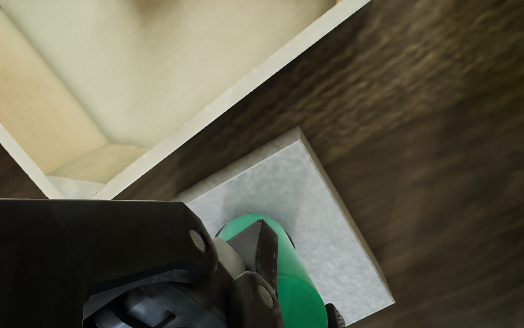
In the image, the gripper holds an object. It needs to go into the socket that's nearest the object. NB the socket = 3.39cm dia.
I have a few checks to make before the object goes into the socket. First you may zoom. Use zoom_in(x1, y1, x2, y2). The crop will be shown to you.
zoom_in(120, 108, 340, 328)
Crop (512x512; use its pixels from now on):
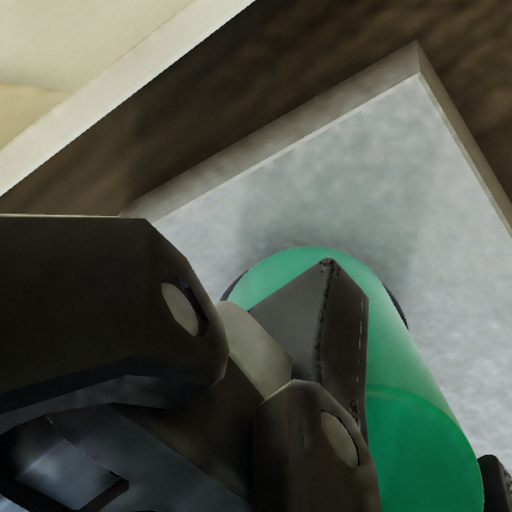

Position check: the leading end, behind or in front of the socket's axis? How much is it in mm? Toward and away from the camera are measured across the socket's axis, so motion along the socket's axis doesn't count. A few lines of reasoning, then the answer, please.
Leading end at [307, 330], socket at [308, 349]
Gap along the axis ≈ 3.2 mm
Pushed straight in, it lands at [308, 322]
Its miss has a component of 26.3 px toward the viewer
Scale that way ≈ 5.62 px/mm
Offset = 26.3 / 5.62 = 4.7 mm
So: 4.7 mm in front

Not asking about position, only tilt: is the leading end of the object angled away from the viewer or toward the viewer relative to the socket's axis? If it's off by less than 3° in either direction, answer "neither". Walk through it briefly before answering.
Leading end at [307, 330]
10 mm back along its center line: [312, 351]
If it were straight, that would be at [302, 357]
The difference has a component of 7.2 px toward the viewer
At about 6.04 px/mm, that's 7.2 / 6.04 = 1.2 mm
Its back end leans asin(1.2 / 10) = 7° that way, so its leading end points away from the viewer
So: Away

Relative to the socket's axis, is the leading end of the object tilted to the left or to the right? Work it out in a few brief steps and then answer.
Leading end at [307, 330]
10 mm back along its center line: [312, 351]
If it were straight, that would be at [302, 357]
The difference has a component of 9.3 px to the right
At about 6.55 px/mm, that's 9.3 / 6.55 = 1.4 mm
Its back end leans asin(1.4 / 10) = 8° that way, so its leading end points to the left
So: Left
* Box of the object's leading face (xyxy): [219, 244, 394, 415]
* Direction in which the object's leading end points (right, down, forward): [-0.10, -0.14, 0.98]
